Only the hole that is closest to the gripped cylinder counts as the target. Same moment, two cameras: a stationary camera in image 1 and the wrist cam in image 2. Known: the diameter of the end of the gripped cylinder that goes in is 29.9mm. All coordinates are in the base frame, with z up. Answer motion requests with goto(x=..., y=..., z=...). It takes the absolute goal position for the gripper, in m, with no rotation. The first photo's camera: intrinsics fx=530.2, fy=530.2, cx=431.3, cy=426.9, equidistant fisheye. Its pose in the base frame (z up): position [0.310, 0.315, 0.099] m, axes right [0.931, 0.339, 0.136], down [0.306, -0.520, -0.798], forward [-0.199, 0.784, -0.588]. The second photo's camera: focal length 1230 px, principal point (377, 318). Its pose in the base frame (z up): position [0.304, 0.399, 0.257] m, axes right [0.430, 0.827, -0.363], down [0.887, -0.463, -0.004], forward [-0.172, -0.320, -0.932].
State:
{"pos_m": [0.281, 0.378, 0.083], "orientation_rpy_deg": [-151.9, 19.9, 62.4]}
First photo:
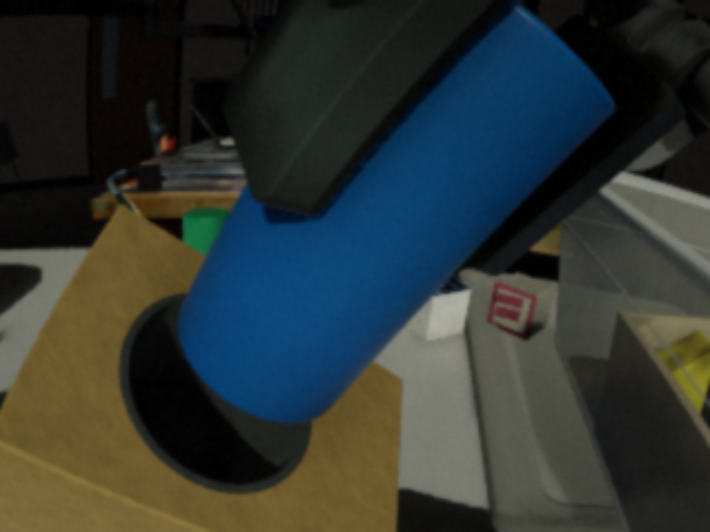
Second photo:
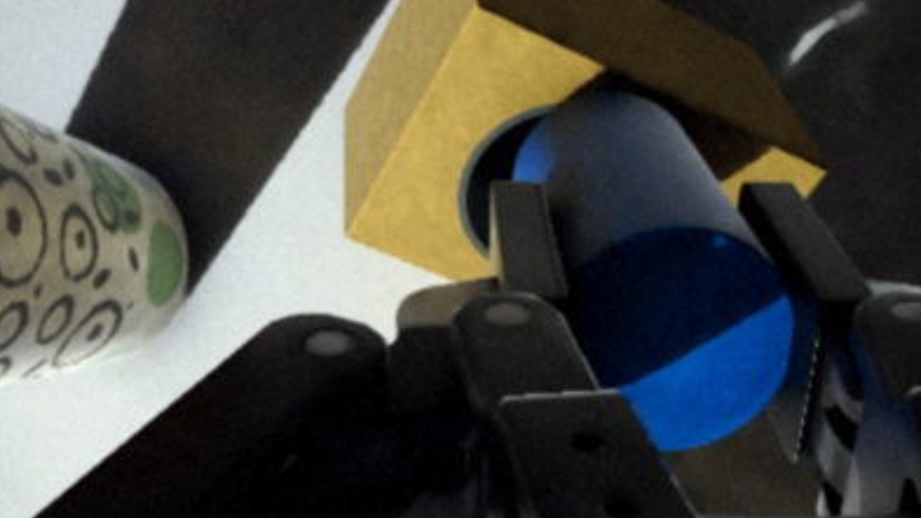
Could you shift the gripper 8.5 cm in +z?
goto(x=0.281, y=0.378, z=0.168)
